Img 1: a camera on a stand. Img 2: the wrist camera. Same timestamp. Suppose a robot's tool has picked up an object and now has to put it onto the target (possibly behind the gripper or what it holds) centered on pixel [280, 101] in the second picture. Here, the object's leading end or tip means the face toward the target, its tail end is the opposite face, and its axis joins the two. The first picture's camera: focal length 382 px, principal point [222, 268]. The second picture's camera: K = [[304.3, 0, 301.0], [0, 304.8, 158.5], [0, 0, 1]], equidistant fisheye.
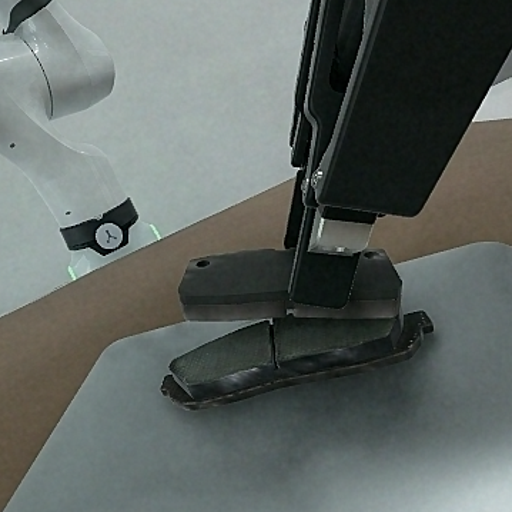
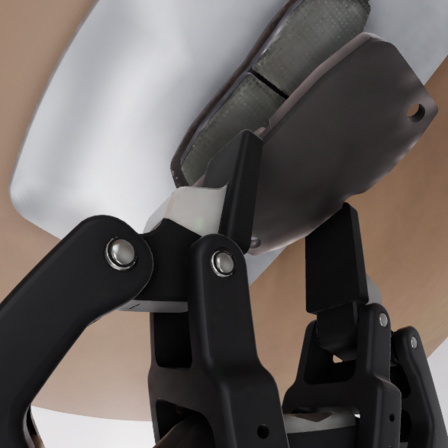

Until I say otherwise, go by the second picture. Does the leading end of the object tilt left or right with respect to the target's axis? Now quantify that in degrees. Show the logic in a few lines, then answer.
Leading end at [290, 137]
10 mm back along its center line: [294, 153]
If it were straight, that would be at [300, 149]
The difference has a component of 6.0 px left
At about 3.03 px/mm, that's 6.0 / 3.03 = 2.0 mm
Its tail end leans asin(2.0 / 10) = 12° that way, so its leading end points right
Answer: right, 12 degrees
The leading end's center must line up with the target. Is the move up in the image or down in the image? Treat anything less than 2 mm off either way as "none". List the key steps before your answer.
Leading end at [290, 137], target at [280, 101]
Gap along the axis ≈ 11.5 mm
Pushed straight on, it lands at [281, 127]
Its miss has a component of 25.3 px down in the image
Scale that way ≈ 2.57 px/mm
Offset = 25.3 / 2.57 = 9.8 mm
Answer: up
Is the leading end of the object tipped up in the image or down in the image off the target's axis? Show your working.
Leading end at [290, 137]
10 mm back along its center line: [294, 153]
If it were straight, that would be at [300, 149]
The difference has a component of 3.9 px down in the image
At about 2.9 px/mm, that's 3.9 / 2.9 = 1.3 mm
Its tail end leans asin(1.3 / 10) = 7° that way, so its leading end points up in the image
Answer: up
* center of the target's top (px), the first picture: [278, 337]
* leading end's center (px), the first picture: [285, 303]
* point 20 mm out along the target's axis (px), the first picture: [263, 298]
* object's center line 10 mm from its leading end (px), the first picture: [284, 282]
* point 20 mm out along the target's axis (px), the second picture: [298, 117]
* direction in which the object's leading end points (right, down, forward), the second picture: [-0.15, -0.55, 0.82]
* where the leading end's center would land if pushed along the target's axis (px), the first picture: [293, 324]
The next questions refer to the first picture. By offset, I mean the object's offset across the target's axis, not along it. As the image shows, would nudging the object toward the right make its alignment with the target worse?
Yes
